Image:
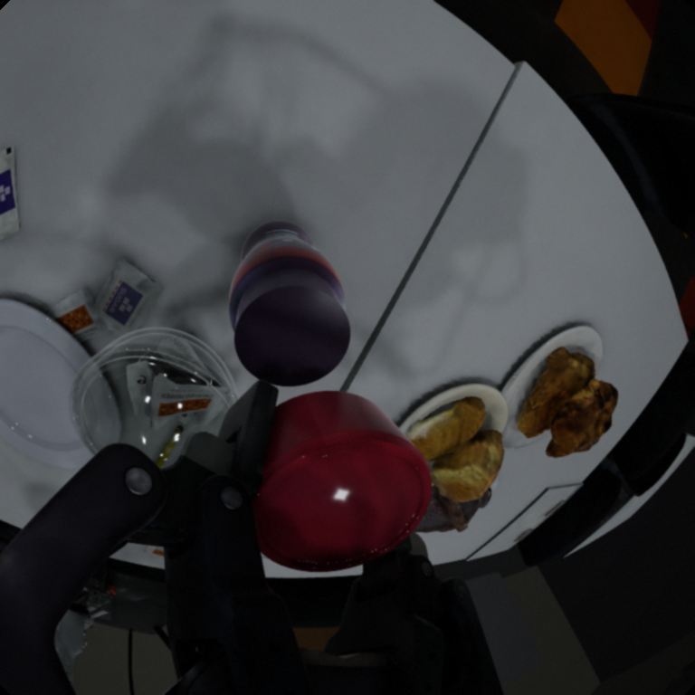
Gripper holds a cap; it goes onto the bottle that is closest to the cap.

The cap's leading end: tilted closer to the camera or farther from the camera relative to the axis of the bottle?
Farther
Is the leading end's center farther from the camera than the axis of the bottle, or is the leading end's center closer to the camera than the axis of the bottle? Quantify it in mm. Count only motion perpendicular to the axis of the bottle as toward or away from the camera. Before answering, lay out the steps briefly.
Leading end at (321, 461), bottle at (293, 340)
Gap along the axis ≈ 34.7 mm
Pushed straight on, it lands at (306, 393)
Its miss has a component of 54.1 px farther from the camera
Scale that way ≈ 2.14 px/mm
Offset = 54.1 / 2.14 = 25.3 mm
Final answer: Farther, 25.3 mm
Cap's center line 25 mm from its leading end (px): (343, 512)
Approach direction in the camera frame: [-0.23, -0.53, 0.82]
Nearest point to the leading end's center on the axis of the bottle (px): (306, 406)
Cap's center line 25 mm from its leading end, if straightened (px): (338, 528)
